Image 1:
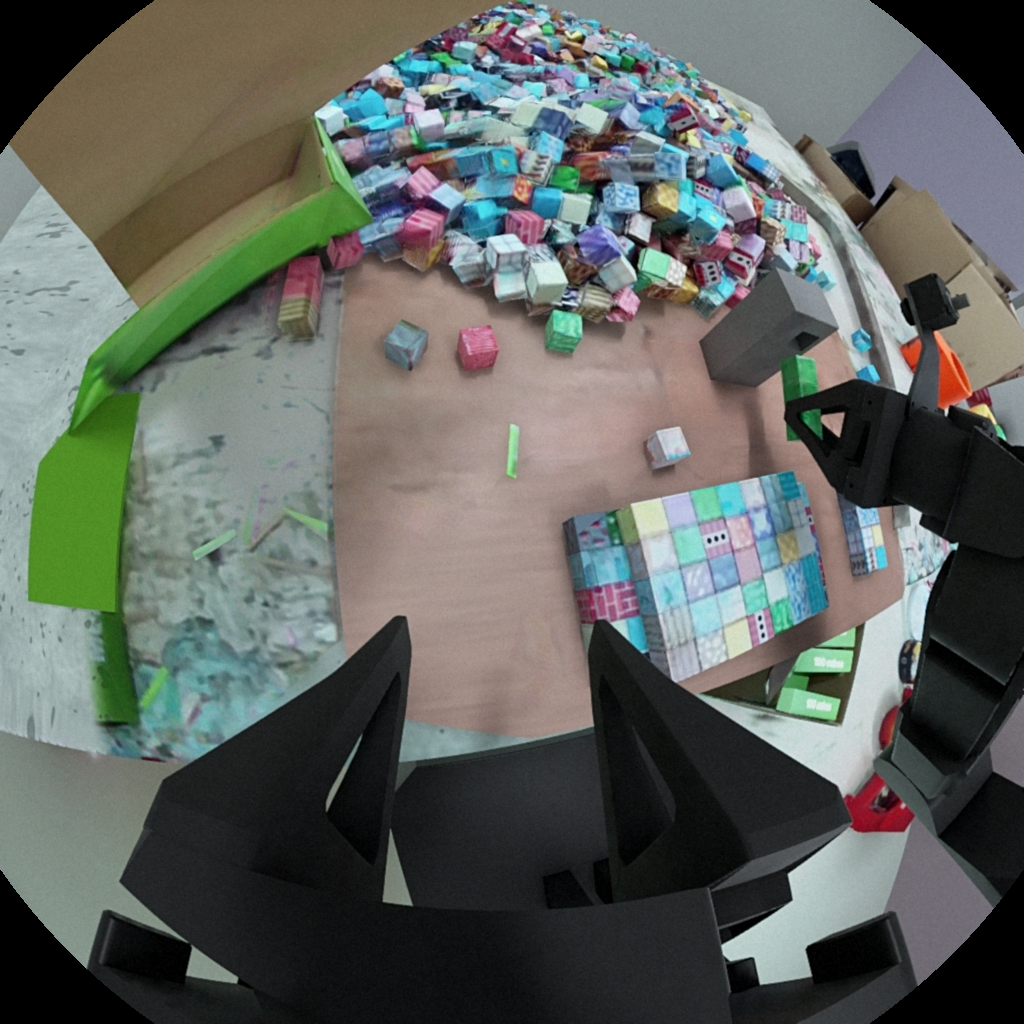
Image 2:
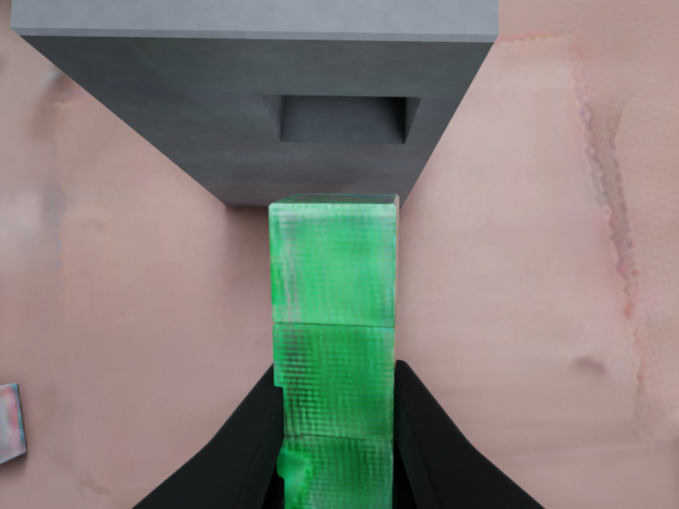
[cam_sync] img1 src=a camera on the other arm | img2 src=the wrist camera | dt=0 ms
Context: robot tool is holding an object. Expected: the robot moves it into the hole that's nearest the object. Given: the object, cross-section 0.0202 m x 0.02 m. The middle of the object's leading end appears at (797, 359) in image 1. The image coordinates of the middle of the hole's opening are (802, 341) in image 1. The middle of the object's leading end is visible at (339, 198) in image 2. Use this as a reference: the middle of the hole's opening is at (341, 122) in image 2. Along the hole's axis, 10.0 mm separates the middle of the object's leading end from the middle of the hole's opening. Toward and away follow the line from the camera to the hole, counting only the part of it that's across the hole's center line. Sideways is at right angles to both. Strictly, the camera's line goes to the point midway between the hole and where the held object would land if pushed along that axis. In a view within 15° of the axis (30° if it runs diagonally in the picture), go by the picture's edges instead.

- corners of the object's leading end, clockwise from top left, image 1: (779, 360), (796, 354), (815, 358), (797, 364)
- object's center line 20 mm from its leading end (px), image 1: (800, 386)
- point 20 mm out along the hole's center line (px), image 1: (811, 365)
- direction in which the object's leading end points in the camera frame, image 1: [-0.04, -1.00, -0.07]
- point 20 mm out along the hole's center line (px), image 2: (338, 249)
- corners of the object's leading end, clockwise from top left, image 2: (267, 203), (294, 193), (399, 193), (395, 204)
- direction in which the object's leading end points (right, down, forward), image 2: [-0.01, -0.98, -0.19]
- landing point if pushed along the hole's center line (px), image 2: (340, 142)
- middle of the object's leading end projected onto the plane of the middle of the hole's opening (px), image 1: (792, 348)
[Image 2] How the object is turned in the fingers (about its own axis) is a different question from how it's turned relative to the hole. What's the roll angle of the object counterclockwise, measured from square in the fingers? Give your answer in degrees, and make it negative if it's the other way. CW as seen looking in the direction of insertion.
7
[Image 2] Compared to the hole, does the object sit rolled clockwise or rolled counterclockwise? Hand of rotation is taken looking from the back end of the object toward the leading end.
counterclockwise
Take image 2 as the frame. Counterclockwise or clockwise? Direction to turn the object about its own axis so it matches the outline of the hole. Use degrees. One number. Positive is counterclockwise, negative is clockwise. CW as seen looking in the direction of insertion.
-7
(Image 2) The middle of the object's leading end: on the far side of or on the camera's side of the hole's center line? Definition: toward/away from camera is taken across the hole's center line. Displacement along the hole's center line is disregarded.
far side
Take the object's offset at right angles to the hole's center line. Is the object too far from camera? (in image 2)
Yes
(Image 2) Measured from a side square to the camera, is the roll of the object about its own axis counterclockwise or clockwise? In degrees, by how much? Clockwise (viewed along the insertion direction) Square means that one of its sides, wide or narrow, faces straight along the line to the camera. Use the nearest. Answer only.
8 degrees counterclockwise
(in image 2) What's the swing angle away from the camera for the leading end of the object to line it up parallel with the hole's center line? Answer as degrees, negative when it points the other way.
16
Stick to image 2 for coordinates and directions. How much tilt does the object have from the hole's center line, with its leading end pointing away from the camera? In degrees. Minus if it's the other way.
-16
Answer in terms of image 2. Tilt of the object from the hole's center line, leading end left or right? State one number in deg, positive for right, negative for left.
-2
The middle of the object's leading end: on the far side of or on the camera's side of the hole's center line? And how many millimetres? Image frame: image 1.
5.2 mm to the far side
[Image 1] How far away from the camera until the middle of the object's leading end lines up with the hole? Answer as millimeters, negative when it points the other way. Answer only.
-5.2
